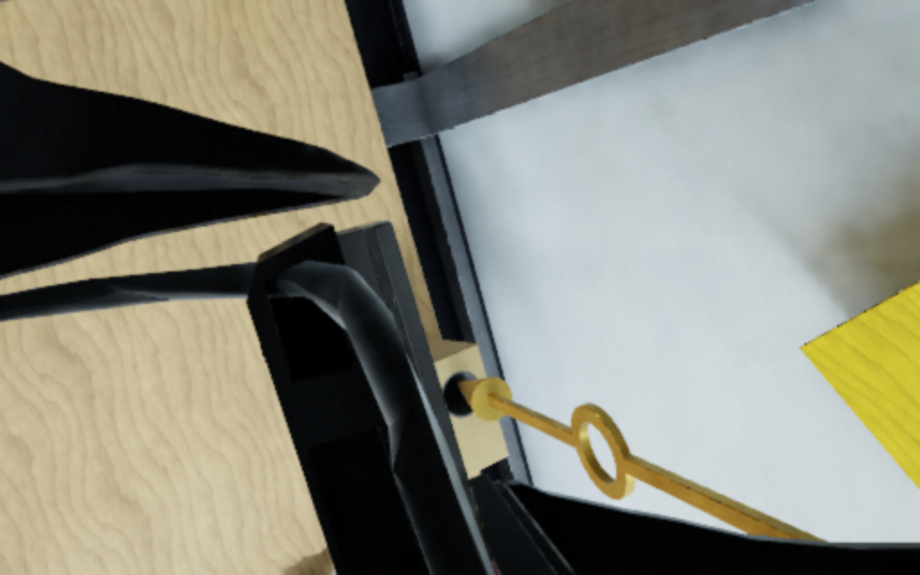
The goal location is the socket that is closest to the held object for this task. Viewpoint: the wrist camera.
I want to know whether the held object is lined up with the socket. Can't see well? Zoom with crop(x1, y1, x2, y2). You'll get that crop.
crop(380, 290, 560, 470)
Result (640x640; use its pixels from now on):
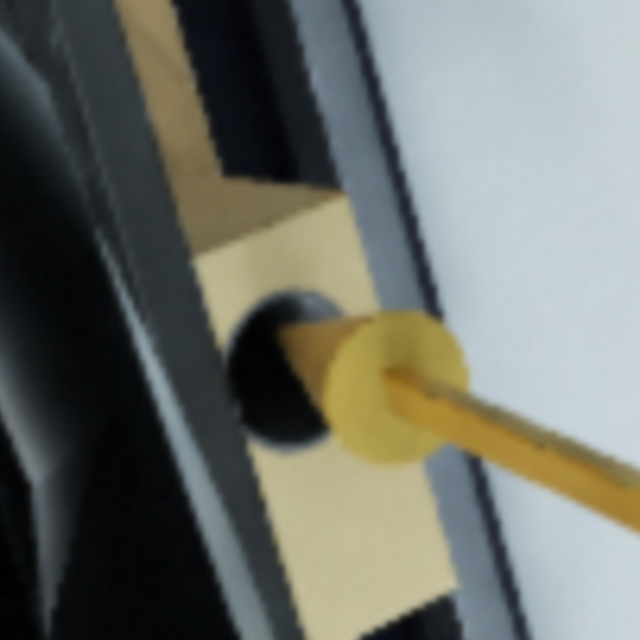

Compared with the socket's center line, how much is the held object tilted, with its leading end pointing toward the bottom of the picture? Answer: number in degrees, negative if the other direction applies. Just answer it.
-5

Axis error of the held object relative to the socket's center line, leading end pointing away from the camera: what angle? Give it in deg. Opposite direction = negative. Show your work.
Leading end at (284, 335)
50 mm back along its center line: (460, 418)
If it were straight, that would be at (525, 385)
The difference has a component of 54.1 px nearer to the camera
At about 8.16 px/mm, that's 54.1 / 8.16 = 6.6 mm
Its tail end leans asin(6.6 / 50) = 8° that way, so its leading end points further from the camera
Final answer: 8

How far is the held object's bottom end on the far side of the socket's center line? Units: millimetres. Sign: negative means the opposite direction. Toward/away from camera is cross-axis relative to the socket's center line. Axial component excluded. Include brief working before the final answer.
Leading end at (284, 335), socket at (292, 371)
Gap along the axis ≈ 2.4 mm
Pushed straight in, it lands at (274, 333)
Its miss has a component of 25.1 px nearer to the camera
Scale that way ≈ 7.29 px/mm
Offset = 25.1 / 7.29 = 3.4 mm
Final answer: -3.4

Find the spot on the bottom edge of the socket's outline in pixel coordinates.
(276, 444)

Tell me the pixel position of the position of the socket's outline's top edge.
(307, 297)

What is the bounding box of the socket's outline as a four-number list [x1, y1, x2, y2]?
[227, 296, 355, 445]

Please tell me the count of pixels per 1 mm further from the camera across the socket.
7.3

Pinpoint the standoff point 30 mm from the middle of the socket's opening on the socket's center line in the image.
(427, 402)

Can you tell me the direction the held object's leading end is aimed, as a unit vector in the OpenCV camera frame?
[-0.35, -0.05, 0.93]
